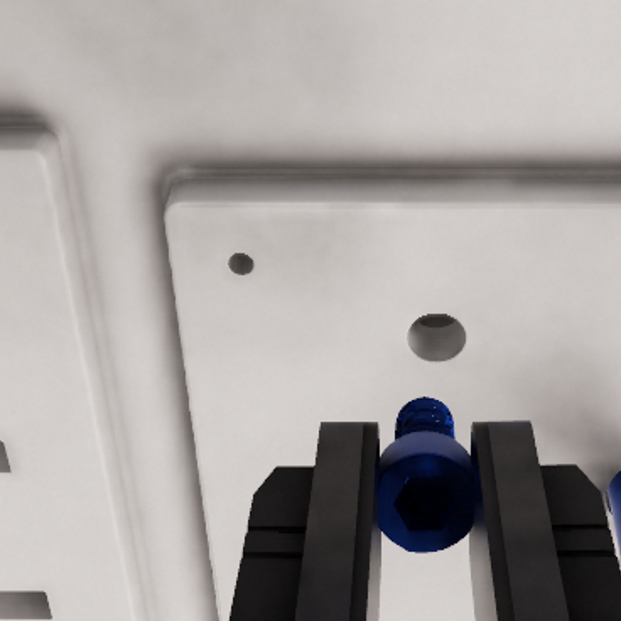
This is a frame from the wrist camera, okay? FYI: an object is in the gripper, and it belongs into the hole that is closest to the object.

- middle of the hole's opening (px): (436,338)
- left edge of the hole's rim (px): (407,338)
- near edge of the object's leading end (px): (424,396)
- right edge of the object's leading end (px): (453,423)
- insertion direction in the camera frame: [0.01, -0.56, 0.83]
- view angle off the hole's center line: 35.0 degrees
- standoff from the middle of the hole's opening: 21 mm
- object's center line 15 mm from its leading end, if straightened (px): (424,498)
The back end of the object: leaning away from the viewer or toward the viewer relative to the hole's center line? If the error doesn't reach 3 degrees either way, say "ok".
toward
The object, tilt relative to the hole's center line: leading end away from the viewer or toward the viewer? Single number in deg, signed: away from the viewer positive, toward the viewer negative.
20.1
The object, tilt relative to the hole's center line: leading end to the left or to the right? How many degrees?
0.3 degrees left
